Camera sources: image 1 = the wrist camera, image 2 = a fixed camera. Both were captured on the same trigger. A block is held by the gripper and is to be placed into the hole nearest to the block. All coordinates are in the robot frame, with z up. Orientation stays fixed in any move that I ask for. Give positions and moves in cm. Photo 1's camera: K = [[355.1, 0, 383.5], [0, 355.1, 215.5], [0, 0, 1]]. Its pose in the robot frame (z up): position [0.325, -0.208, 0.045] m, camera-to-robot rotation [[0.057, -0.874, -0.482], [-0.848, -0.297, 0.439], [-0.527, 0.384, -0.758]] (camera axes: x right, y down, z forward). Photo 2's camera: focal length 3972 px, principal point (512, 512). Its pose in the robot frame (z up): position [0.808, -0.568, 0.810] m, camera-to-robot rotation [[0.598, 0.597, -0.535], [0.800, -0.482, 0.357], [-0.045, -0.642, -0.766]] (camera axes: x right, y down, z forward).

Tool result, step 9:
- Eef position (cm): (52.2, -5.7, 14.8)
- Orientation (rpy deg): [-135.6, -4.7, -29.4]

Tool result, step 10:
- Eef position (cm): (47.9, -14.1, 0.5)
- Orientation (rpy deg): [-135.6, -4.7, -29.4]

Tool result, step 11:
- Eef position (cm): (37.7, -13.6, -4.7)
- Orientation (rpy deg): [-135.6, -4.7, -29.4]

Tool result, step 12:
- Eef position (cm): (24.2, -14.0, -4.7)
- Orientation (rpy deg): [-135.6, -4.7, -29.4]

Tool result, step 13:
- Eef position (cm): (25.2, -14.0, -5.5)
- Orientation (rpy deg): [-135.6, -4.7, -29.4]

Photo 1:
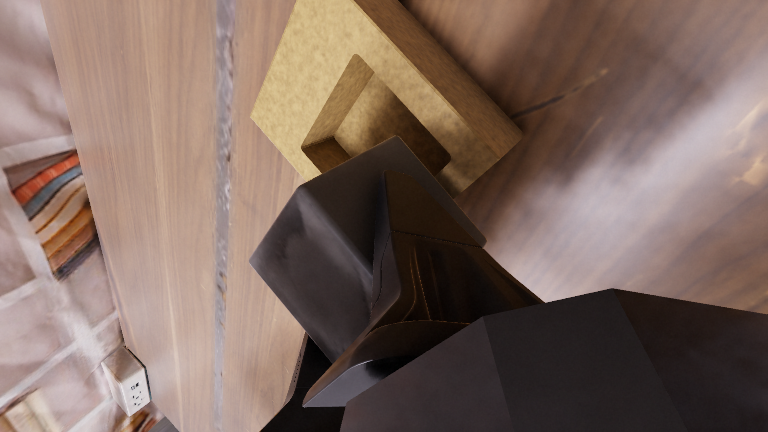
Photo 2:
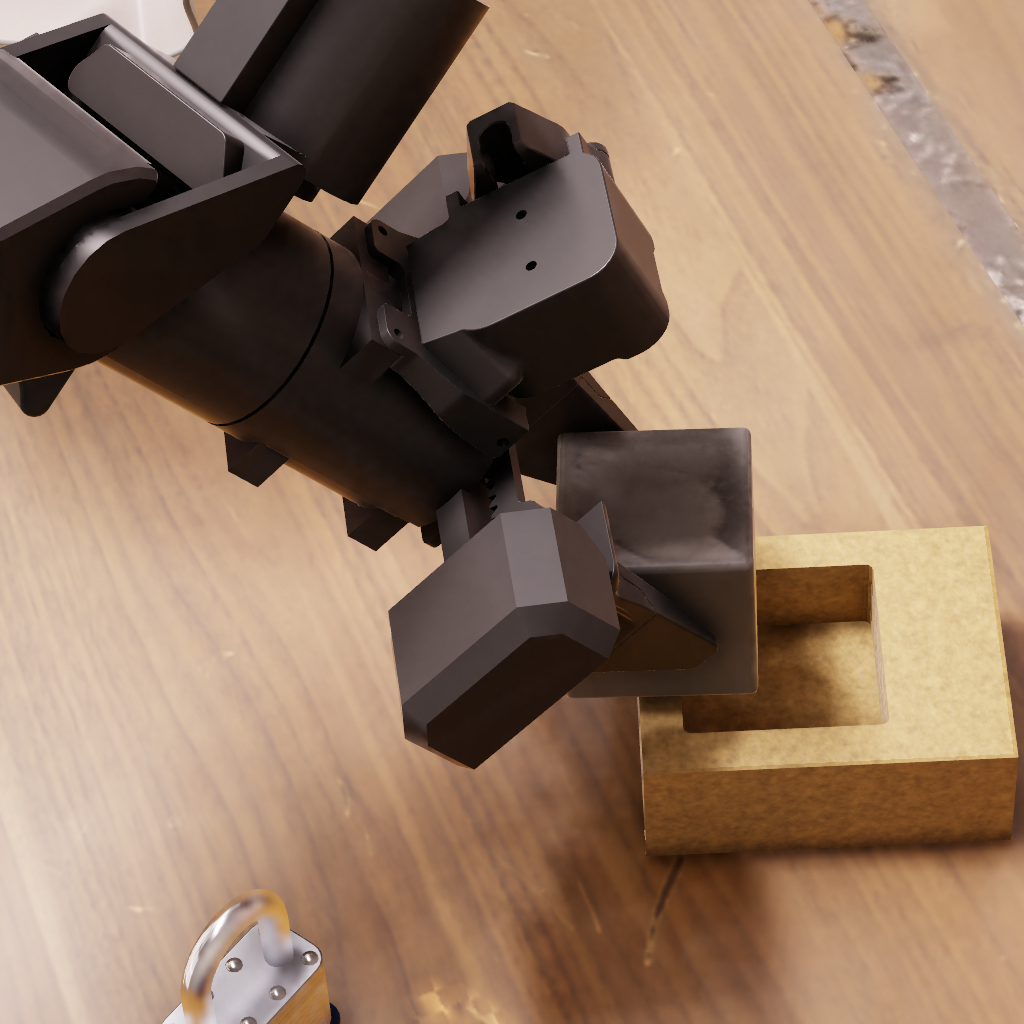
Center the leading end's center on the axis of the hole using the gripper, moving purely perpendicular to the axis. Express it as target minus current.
(2.3, 2.4, 0.0)

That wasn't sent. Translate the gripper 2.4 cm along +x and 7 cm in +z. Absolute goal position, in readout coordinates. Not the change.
(27.6, -14.0, 1.5)
